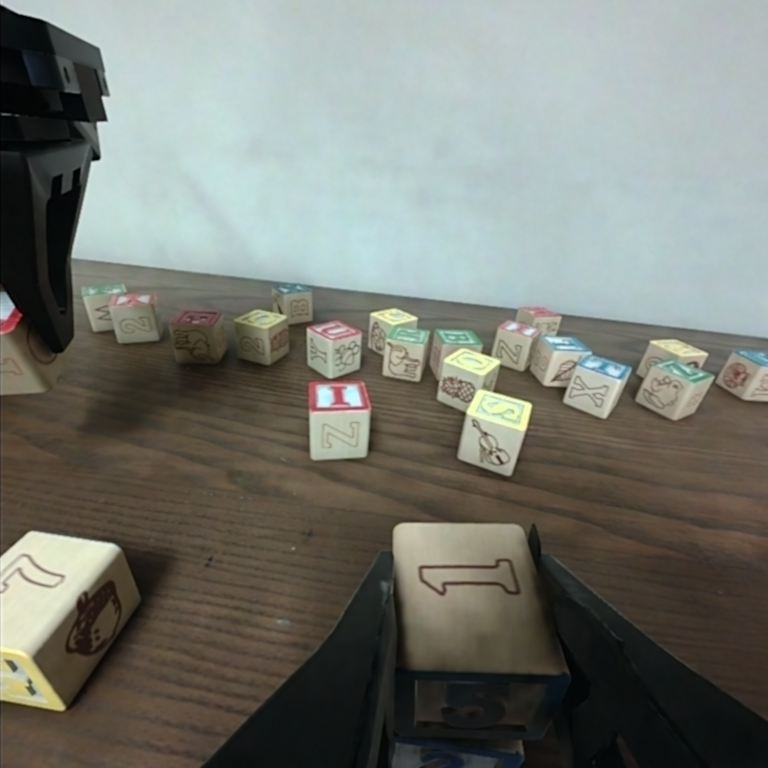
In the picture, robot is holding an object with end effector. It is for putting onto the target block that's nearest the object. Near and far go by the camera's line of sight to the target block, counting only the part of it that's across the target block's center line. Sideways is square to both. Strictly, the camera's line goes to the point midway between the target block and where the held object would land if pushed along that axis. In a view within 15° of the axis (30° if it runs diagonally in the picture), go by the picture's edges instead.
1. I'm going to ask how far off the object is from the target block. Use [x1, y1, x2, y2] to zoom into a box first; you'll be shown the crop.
[310, 448, 630, 768]
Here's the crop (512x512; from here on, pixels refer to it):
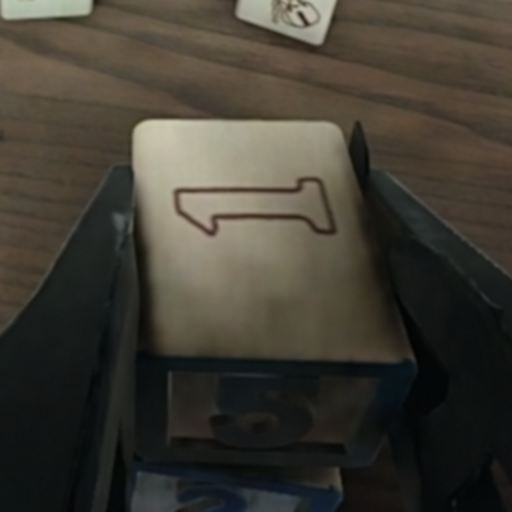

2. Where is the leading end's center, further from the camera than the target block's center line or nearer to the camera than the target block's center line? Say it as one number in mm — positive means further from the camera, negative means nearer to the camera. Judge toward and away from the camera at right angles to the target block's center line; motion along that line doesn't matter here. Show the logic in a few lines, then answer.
Leading end at (236, 333), target block at (228, 346)
Gap along the axis ≈ 3.7 mm
Pushed straight on, it lands at (232, 346)
Its miss has a component of 2.3 px further from the camera
Scale that way ≈ 6.73 px/mm
Offset = 2.3 / 6.73 = 0.3 mm
Final answer: 0.3

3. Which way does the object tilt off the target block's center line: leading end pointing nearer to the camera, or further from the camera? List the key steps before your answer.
If it were straight, the object would be seen about 28° from end-on
It's seen about 24° from end-on
Its top leans 28 - 24 = 4° nearer to the camera, so its leading end points further from the camera
Final answer: further

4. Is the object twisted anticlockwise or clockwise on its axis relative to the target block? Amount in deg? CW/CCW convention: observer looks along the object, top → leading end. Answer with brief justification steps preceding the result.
Across its leading end, its midline runs from (138, 331) to (337, 336)
Matched to the target block, that would run from (138, 324) to (338, 343)
So it's rolled about 3° anticlockwise
Final answer: anticlockwise, 3°

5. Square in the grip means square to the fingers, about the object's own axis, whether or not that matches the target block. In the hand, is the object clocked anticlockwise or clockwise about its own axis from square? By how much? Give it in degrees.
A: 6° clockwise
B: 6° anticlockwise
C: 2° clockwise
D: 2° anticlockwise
D

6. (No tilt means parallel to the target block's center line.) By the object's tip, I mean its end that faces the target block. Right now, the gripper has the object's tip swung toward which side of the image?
Right

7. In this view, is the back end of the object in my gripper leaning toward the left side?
Yes

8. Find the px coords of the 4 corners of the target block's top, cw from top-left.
(141, 236), (304, 260), (344, 494), (127, 459)

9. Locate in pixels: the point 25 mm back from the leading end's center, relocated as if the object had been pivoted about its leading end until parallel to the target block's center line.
(270, 234)

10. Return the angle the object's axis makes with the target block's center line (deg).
7°
